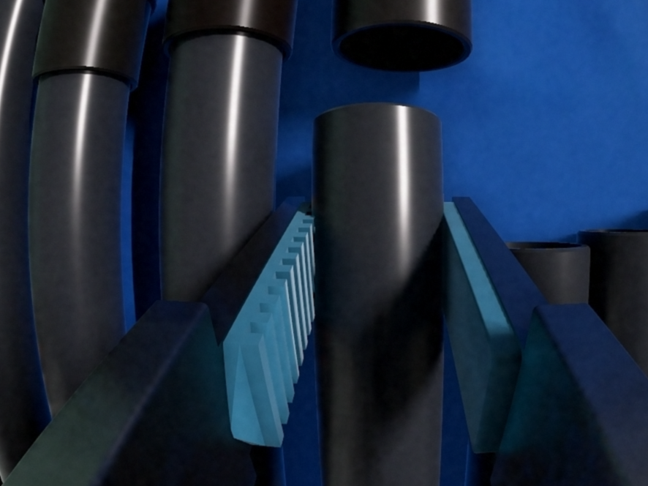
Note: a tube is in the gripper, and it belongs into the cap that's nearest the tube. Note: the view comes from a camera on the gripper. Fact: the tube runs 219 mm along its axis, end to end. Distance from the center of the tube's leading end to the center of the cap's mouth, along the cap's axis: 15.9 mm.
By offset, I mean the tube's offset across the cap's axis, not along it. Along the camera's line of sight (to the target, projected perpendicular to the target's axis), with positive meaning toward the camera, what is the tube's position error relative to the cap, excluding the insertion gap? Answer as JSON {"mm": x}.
{"mm": 1.9}
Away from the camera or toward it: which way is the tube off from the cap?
toward
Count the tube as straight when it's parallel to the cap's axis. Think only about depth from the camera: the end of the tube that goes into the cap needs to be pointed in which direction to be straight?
Toward the camera
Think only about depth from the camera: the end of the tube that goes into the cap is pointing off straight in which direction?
Away from the camera
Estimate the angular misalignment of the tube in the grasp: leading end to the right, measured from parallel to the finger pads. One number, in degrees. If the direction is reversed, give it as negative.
-1
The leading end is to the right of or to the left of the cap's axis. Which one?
Left
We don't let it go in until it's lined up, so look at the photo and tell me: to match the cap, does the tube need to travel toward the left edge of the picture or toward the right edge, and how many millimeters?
Toward the right edge, 4.7 mm
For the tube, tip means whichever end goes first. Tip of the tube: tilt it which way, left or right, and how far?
2° to the right
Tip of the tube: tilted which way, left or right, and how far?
2° to the left
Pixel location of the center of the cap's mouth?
(401, 50)
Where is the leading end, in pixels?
(377, 122)
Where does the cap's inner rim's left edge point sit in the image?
(339, 50)
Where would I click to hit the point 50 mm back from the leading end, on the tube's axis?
(379, 378)
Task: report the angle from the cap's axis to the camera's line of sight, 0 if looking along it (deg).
68 deg
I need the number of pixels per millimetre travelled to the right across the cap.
4.9
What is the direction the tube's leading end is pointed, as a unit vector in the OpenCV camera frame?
[-0.01, -1.00, 0.02]
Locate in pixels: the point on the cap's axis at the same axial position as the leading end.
(400, 124)
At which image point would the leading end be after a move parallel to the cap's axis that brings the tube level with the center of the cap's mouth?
(378, 47)
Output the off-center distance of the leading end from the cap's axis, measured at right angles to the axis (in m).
0.0050 m
